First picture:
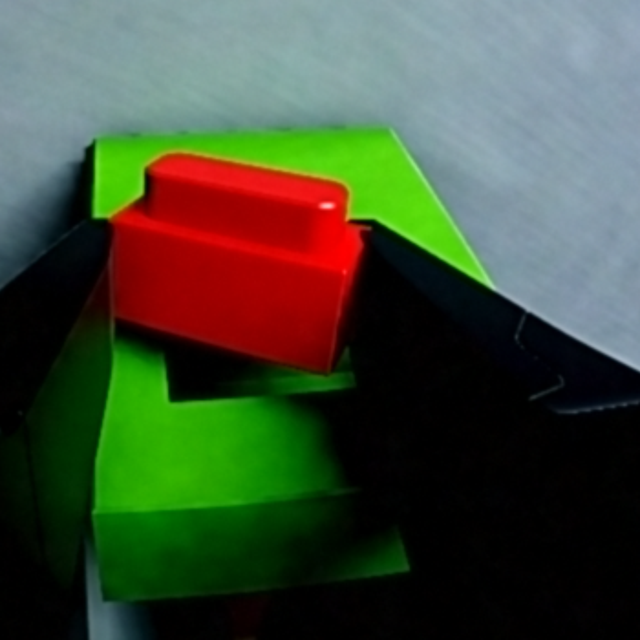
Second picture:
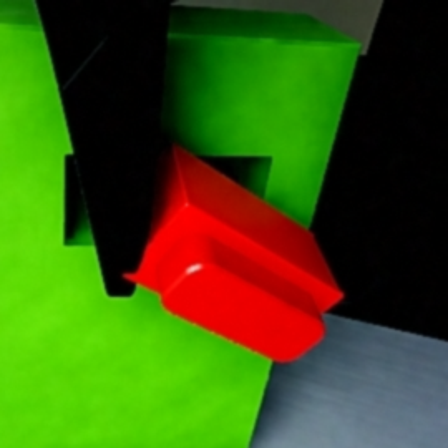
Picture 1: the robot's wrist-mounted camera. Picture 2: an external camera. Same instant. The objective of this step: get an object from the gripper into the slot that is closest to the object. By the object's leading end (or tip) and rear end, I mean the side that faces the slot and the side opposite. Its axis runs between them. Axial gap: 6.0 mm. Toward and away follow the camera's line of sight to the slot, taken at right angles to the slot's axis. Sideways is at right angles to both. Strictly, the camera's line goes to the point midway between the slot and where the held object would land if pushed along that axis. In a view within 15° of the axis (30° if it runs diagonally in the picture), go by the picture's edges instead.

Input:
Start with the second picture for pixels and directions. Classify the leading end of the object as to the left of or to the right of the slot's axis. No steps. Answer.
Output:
Right
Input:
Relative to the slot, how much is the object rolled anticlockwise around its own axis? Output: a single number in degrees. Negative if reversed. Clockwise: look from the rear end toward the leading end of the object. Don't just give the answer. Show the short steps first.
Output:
Across its leading end, its midline runs from (190, 253) to (250, 191)
Matched to the slot, that would run from (210, 257) to (228, 185)
So it's rolled about 31° clockwise
Answer: -31
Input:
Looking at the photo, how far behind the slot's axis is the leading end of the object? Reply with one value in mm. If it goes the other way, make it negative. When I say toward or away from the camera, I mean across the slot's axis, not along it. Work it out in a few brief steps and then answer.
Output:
The second picture: leading end at (219, 223), slot at (166, 202)
The first picture: leading end at (233, 321), slot at (283, 353)
Let g be the gap along the axis, d the offset away from the second picture's camera, and s the offset to the right in the second picture
s ≈ 5.9 mm
In the second picture it looks 6.8 mm out along the axis: 0.49 g + 0.87 d - 0.05 s = 6.8
In the first picture it looks 3.7 mm out along the axis: 0.74 g + 0.46 d - 0.5 s = 3.7
Solving: g = 6.0 mm, d = 4.8 mm
Answer: +4.8
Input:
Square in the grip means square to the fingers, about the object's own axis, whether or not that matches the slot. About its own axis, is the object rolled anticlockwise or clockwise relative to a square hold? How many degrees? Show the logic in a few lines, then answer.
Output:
Across its leading end, its midline runs from (190, 253) to (250, 191)
Square in the fingers, that would run from (207, 257) to (231, 185)
So it's rolled about 28° clockwise
Answer: 28° clockwise
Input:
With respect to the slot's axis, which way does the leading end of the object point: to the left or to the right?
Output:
Right
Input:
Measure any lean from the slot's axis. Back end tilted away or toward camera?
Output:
away
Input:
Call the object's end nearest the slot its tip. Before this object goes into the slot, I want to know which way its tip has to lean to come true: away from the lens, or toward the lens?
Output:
Away from the lens
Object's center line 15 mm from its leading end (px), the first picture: (239, 224)
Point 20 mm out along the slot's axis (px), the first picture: (295, 240)
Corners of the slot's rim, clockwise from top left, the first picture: (161, 324), (380, 309), (411, 381), (169, 402)
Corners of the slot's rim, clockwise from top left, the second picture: (64, 153), (273, 156), (254, 243), (63, 246)
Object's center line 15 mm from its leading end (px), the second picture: (240, 286)
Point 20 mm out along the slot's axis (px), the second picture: (196, 265)
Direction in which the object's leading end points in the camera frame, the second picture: [-0.13, -0.74, 0.66]
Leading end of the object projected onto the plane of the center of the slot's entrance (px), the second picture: (209, 206)
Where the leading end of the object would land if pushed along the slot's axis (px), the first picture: (231, 353)
